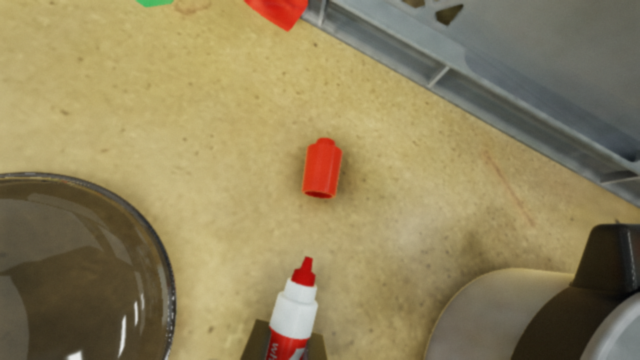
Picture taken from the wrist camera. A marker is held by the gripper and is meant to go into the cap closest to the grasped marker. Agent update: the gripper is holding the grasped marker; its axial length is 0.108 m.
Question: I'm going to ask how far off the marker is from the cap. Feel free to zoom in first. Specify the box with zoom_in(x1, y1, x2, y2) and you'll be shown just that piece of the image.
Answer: zoom_in(180, 130, 390, 340)
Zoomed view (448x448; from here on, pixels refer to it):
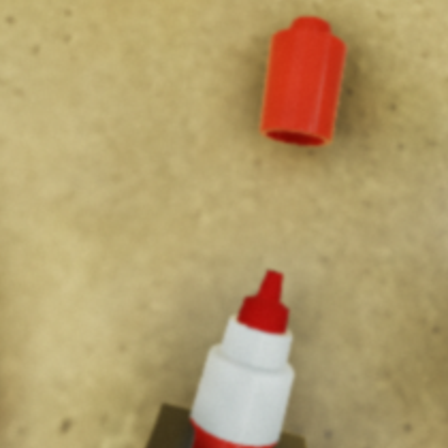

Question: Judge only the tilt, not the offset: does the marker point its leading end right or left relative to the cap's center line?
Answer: Right

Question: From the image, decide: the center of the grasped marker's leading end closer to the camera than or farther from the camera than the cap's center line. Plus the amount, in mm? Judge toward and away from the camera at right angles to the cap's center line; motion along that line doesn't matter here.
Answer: Hard to tell from this view: somewhere between 13.0 mm closer and 3.0 mm closer. A closer look or another angle would help.
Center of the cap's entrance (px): [295, 138]
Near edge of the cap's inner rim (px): [296, 131]
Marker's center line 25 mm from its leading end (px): [238, 411]
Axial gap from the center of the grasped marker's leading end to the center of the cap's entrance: 28.2 mm
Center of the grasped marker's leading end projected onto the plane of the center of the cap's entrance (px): [295, 131]
